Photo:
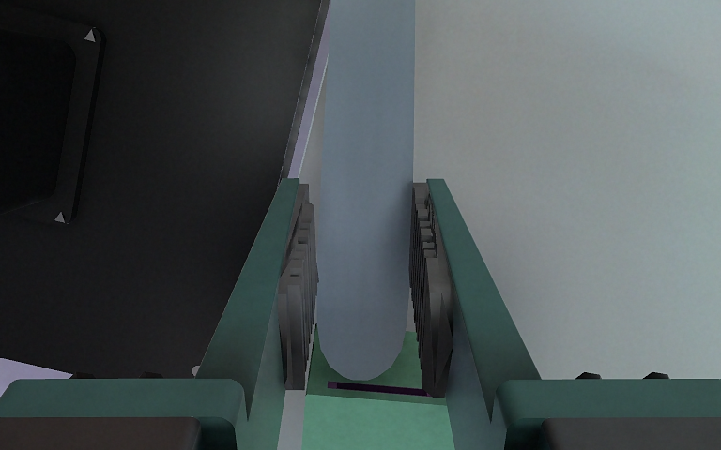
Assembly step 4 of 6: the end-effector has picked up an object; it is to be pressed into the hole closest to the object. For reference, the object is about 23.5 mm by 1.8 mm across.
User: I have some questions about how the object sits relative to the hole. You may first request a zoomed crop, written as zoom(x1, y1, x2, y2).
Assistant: zoom(130, 0, 570, 440)
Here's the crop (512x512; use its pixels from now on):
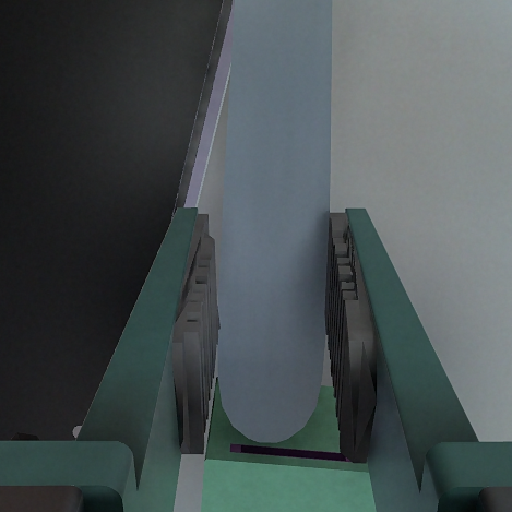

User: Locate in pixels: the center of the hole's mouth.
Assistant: (293, 453)

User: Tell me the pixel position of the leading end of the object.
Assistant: (267, 440)

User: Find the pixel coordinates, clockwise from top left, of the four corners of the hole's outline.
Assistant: (241, 445), (345, 453), (346, 461), (240, 452)

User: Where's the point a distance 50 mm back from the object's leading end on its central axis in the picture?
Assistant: (275, 227)

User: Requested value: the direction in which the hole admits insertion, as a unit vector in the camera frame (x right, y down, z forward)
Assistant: [-0.09, 0.91, 0.40]

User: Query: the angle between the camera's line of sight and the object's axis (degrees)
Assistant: 59.7 deg

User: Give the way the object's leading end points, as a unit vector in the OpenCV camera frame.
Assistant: [-0.03, 0.96, 0.28]

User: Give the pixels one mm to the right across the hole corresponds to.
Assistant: 4.4

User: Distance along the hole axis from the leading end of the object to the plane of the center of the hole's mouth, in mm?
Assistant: 3.0 mm

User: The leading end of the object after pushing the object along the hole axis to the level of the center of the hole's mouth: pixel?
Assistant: (266, 451)

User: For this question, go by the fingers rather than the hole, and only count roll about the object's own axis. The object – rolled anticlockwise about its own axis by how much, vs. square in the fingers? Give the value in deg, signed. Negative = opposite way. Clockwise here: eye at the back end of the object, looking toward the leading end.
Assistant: 1.6

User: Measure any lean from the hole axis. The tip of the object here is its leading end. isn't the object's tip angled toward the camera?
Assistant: yes

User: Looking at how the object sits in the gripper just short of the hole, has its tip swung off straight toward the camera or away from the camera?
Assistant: Its tip has swung 7.0° toward the camera.

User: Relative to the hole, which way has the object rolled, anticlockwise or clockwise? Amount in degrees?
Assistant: Anticlockwise, 2.1 deg

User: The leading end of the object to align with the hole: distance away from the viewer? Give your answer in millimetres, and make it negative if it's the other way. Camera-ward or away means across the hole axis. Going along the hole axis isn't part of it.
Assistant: 0.6

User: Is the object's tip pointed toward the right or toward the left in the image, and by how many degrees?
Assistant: Toward the right, 4.2°

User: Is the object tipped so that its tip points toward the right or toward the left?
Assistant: Its tip points toward the right.
